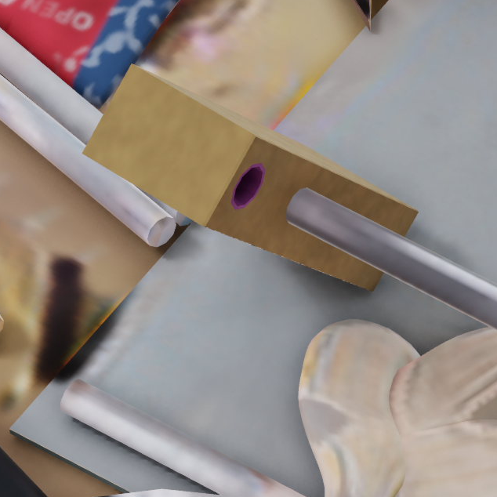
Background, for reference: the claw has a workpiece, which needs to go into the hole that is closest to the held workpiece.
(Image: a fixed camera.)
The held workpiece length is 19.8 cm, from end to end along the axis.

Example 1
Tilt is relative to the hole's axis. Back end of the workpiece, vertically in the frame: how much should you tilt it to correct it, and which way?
3°, down

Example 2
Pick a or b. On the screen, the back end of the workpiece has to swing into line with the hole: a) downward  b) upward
a

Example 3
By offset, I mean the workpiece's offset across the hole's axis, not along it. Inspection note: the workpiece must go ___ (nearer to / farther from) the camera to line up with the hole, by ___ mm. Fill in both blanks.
Farther from, 1.7 mm

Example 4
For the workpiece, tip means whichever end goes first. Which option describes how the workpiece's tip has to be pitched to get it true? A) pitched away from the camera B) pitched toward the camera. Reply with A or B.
B

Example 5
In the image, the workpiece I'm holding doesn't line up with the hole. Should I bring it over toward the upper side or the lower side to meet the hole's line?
lower

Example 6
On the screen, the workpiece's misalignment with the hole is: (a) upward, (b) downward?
(a) upward

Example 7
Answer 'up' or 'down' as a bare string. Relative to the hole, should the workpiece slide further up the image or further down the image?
down
